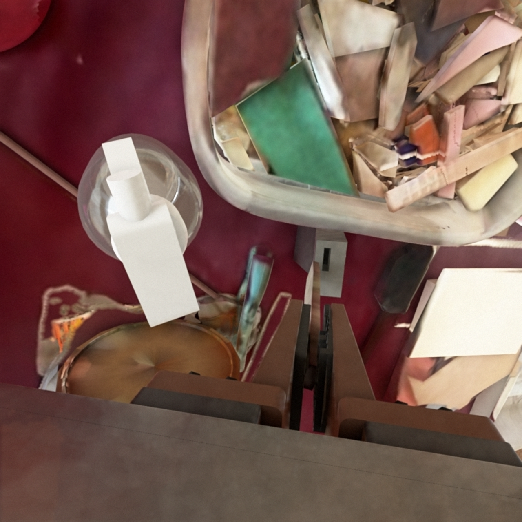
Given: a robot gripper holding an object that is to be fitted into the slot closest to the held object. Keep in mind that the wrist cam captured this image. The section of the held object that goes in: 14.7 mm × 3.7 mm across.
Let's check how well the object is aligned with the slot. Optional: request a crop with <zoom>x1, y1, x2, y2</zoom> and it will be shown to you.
<zoom>250, 240, 350, 340</zoom>
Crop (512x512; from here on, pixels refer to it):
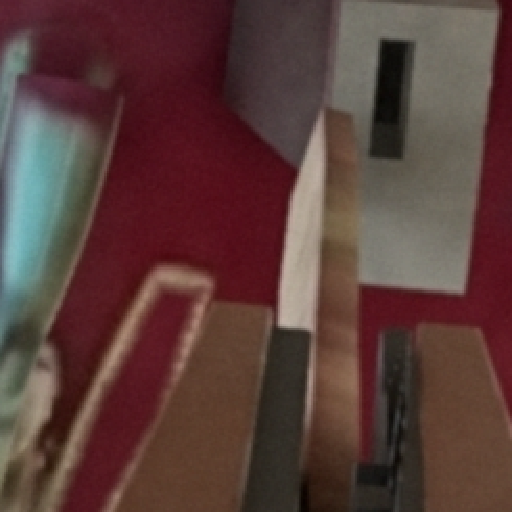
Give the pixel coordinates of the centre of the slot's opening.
[391, 99]
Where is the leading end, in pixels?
[321, 155]
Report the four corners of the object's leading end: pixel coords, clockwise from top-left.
[323, 103], [352, 112], [320, 206], [291, 197]
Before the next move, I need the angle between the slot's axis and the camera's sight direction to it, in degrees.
16
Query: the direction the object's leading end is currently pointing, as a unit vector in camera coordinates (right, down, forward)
[0.15, -0.26, 0.95]
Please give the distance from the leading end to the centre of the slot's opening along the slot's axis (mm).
6.7
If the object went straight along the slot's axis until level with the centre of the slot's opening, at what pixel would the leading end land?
[322, 139]
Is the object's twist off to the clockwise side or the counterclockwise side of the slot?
clockwise
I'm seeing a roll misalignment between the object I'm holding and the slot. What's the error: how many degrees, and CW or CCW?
13° CW
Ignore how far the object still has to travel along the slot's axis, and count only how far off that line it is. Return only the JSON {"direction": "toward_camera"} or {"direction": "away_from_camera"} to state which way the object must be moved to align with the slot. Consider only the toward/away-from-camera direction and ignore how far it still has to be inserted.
{"direction": "toward_camera"}
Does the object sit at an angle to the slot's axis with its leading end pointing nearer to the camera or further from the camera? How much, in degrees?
1 degree further
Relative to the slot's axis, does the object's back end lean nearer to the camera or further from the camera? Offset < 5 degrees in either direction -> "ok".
ok
